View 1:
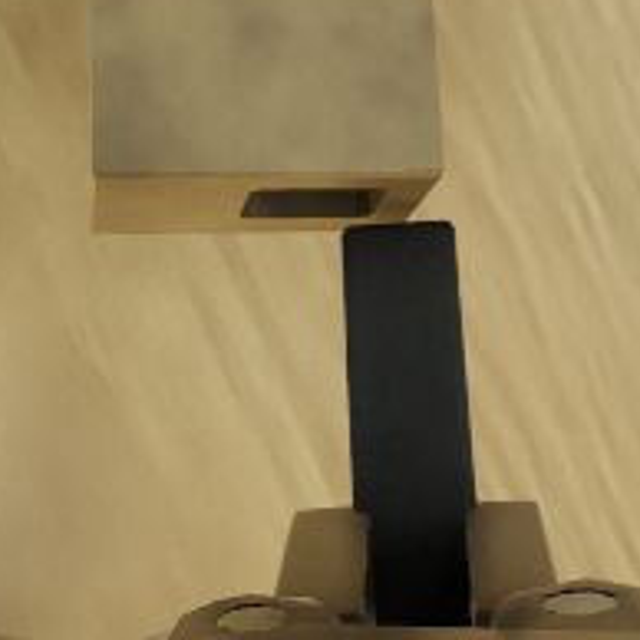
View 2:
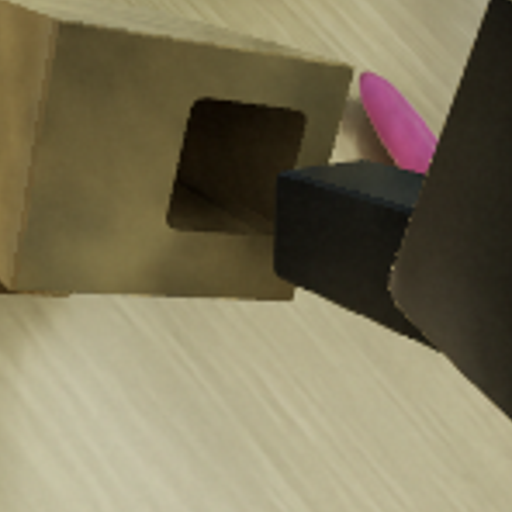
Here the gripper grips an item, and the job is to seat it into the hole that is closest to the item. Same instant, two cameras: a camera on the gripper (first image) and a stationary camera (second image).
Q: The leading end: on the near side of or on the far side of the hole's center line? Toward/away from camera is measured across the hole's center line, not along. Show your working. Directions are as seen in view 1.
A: View 1: leading end at (399, 235), hole at (311, 204)
View 2: leading end at (317, 217), hole at (236, 170)
Let g be the gap along the axis, d the offset away from view 1's camera, and s the offset to the right in view 1
s ≈ 8.5 mm
In view 1 it looks 3.4 mm out along the axis: 0.98 g + 0.21 d - 0.01 s = 3.4
In view 2 it looks 0.5 mm across the axis (down is positive): 0.89 d - 0.45 s = 0.5
Solving: g = 2.5 mm, d = 4.9 mm
Final answer: Far side
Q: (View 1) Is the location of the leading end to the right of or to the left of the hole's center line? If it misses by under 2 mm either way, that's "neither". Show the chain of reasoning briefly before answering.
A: Leading end at (399, 235), hole at (311, 204)
Gap along the axis ≈ 2.5 mm
Pushed straight in, it lands at (398, 210)
Its miss has a component of 85.7 px right
Scale that way ≈ 10.05 px/mm
Offset = 85.7 / 10.05 = 8.5 mm
Final answer: Right
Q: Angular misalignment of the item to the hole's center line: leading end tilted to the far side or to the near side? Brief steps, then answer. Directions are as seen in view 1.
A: If it were straight, the item would be seen about 79° from end-on
It's seen about 73° from end-on
Its rear end leans 79 - 73 = 6° to the near side, so its leading end points to the far side
Final answer: Far side
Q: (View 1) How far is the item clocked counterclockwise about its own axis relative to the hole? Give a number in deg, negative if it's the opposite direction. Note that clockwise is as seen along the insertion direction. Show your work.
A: Across its leading end, its midline runs from (343, 239) to (456, 232)
Matched to the hole, that would run from (343, 235) to (455, 235)
So it's rolled about 12° counterclockwise
Final answer: 12
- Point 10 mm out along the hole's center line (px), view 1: (315, 307)
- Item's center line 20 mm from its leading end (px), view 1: (412, 442)
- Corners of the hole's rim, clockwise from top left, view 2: (192, 95), (309, 111), (277, 237), (163, 229)
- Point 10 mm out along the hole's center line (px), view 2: (291, 197)
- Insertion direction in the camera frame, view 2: [-0.37, -0.41, 0.83]
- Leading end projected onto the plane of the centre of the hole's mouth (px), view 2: (303, 210)
